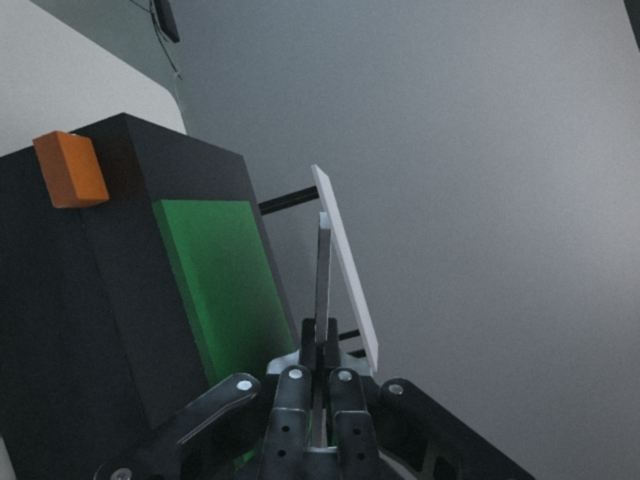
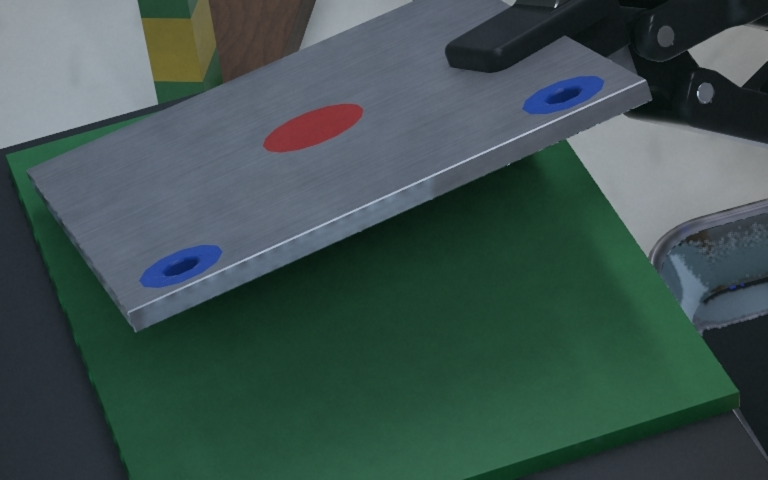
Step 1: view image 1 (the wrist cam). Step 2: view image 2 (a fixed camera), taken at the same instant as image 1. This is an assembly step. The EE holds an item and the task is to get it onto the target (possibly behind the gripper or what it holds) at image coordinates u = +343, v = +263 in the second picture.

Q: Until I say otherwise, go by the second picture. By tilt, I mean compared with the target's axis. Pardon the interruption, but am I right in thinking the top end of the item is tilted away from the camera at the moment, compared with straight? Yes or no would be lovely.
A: Yes

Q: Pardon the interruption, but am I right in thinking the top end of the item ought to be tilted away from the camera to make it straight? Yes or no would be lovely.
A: No

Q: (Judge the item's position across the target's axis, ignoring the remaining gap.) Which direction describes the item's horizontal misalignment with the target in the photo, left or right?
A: Left

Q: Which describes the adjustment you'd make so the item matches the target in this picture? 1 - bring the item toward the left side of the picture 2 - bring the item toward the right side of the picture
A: 2

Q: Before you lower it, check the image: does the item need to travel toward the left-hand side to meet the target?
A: No

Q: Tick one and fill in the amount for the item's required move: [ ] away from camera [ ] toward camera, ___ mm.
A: Toward camera, 3 mm

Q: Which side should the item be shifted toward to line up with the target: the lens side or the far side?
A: the lens side

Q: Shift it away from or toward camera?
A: Toward

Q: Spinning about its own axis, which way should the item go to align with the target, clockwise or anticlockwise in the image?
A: It should go clockwise.

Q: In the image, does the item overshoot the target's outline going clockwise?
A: No.

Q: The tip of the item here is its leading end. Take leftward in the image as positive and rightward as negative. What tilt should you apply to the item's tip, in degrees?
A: 11.4°

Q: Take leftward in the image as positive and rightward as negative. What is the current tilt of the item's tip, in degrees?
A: -11.4°

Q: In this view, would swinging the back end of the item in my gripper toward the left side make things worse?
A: Yes
